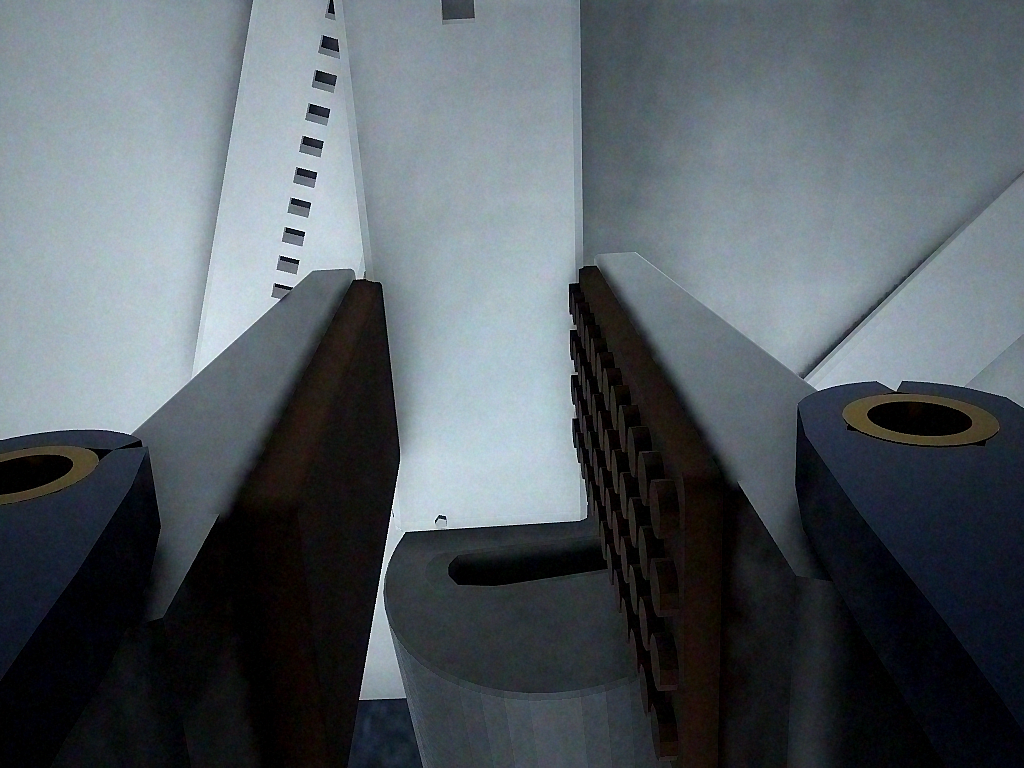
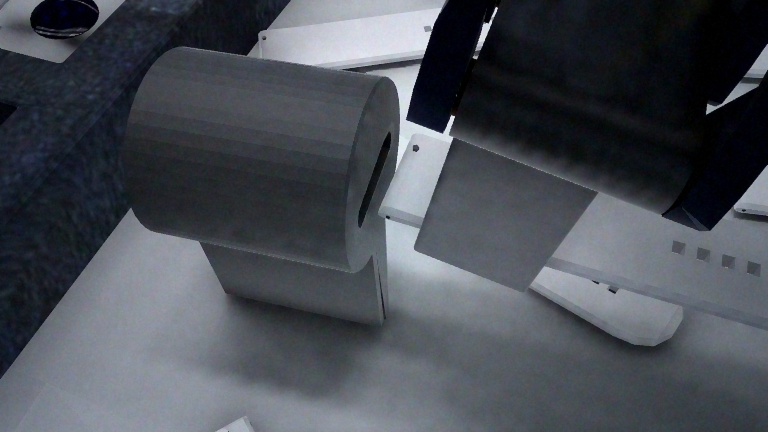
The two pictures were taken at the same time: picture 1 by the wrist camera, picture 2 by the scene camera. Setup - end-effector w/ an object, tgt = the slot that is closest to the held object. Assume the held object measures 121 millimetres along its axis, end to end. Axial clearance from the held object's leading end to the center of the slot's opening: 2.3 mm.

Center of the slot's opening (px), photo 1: [550, 561]
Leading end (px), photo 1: [491, 522]
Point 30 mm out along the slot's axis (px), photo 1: [522, 322]
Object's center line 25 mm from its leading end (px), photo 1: [478, 320]
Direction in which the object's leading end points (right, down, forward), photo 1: [0.04, 0.89, 0.45]
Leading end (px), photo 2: [396, 172]
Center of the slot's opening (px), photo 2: [375, 176]
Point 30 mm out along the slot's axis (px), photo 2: [534, 204]
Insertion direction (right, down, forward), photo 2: [-0.96, -0.18, 0.20]
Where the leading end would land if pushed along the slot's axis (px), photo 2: [385, 170]
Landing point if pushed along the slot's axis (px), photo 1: [493, 537]
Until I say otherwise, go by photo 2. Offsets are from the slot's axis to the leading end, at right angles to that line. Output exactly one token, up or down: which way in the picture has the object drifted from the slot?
up
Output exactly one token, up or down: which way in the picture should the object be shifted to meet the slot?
down
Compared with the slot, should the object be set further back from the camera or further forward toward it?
Further forward
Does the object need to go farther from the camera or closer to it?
Closer to the camera, by 7.9 mm.
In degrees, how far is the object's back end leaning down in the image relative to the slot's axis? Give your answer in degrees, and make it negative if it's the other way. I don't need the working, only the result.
6
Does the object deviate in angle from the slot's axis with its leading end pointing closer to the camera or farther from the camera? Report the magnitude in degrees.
1 degree closer
